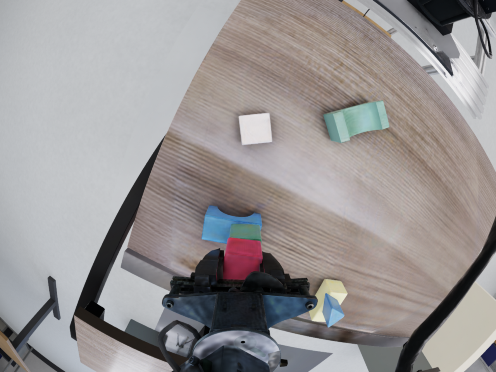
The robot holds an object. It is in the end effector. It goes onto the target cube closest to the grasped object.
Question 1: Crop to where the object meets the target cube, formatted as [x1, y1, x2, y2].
[210, 210, 310, 310]
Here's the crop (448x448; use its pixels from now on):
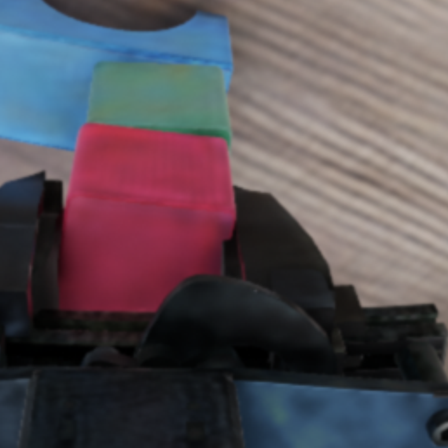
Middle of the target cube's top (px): (155, 188)
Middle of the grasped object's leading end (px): (143, 192)
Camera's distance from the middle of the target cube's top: 20.6 cm
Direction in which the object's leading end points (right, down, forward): [-0.02, -0.21, 0.98]
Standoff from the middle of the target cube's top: 1.6 mm
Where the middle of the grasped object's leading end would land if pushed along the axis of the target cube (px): (143, 188)
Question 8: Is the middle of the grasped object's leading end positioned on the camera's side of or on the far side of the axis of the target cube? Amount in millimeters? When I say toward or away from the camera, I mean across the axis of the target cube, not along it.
0.2 mm to the far side
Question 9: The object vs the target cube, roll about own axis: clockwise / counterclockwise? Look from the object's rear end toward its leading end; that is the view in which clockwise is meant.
Clockwise
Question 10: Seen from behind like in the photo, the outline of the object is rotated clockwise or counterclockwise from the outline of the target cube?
clockwise
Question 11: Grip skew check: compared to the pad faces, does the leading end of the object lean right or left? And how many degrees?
1° right
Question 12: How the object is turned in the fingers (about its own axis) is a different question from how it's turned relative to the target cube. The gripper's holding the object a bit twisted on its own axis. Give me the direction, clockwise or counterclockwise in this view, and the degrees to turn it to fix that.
Counterclockwise, 8°
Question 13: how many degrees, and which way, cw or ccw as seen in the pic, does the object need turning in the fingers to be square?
8° ccw
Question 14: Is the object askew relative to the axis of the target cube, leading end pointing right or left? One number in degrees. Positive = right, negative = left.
-1
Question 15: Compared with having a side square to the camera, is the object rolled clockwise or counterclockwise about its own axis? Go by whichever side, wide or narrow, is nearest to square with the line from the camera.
Clockwise
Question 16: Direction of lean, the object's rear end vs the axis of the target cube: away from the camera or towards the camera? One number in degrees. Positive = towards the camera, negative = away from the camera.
4
